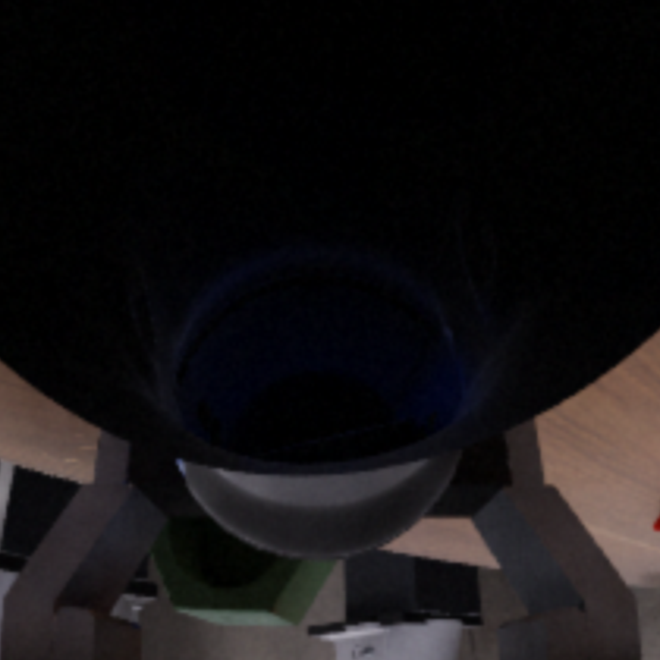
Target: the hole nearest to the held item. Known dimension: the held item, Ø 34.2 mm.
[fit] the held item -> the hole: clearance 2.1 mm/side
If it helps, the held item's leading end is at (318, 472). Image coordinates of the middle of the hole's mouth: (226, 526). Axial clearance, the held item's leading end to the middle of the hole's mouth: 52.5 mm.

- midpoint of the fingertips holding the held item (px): (319, 386)
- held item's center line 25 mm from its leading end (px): (318, 452)
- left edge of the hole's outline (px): (168, 526)
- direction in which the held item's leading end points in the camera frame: [-0.05, 0.24, 0.97]
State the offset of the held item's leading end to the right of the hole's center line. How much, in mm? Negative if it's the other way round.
37.7
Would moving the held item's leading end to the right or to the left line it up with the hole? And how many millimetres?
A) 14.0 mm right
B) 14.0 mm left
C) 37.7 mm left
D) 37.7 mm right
C
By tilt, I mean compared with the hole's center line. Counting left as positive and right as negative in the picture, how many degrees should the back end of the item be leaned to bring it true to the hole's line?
9.9°
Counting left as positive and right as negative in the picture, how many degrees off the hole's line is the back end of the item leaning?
-9.9°
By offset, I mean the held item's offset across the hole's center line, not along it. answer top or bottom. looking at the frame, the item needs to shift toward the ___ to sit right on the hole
top
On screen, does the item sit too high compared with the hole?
No
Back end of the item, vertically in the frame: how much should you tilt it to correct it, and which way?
13.4°, up
